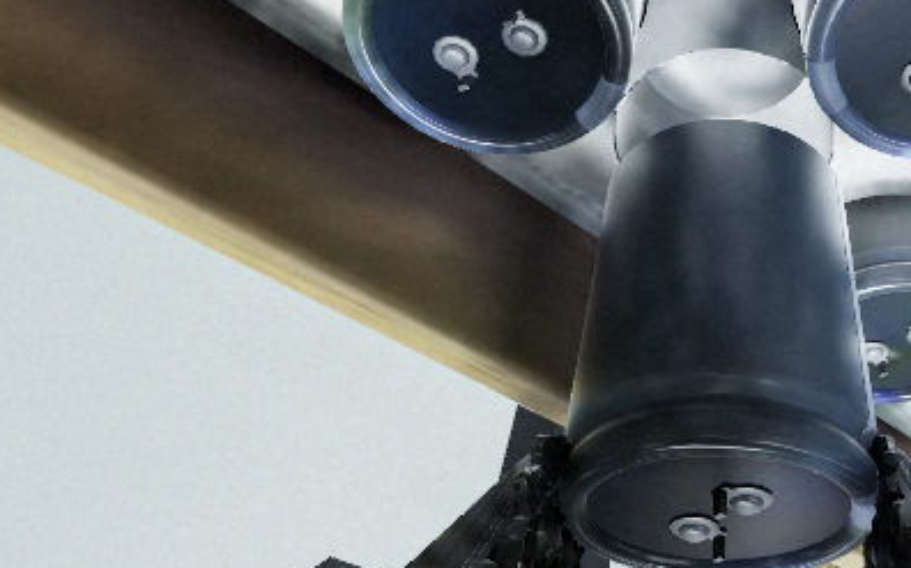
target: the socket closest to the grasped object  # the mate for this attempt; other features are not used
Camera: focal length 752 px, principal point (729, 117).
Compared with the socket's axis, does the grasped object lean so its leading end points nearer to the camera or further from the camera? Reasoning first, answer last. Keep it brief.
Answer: If it were straight, the grasped object would be seen about 43° from end-on
It's seen about 47° from end-on
Its rear end leans 47 - 43 = 4° further from the camera, so its leading end points nearer to the camera
So: Nearer
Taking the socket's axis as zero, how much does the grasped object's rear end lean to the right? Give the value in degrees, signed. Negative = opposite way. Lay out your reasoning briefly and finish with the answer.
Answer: Leading end at (725, 201)
50 mm back along its center line: (720, 523)
If it were straight, that would be at (721, 510)
The difference has a component of 1.6 px to the left
At about 8.84 px/mm, that's 1.6 / 8.84 = 0.2 mm
Its rear end leans asin(0.2 / 50) = 0° that way
So: 0
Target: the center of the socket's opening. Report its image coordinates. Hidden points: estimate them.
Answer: (724, 143)
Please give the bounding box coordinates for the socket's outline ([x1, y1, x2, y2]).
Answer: [615, 50, 833, 221]
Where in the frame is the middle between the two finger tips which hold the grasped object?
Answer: (721, 479)
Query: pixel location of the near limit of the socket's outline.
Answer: (725, 49)
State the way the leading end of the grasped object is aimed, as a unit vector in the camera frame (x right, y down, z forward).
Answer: [0.01, -0.65, 0.76]
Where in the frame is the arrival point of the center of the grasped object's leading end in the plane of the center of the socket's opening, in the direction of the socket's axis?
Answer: (725, 144)
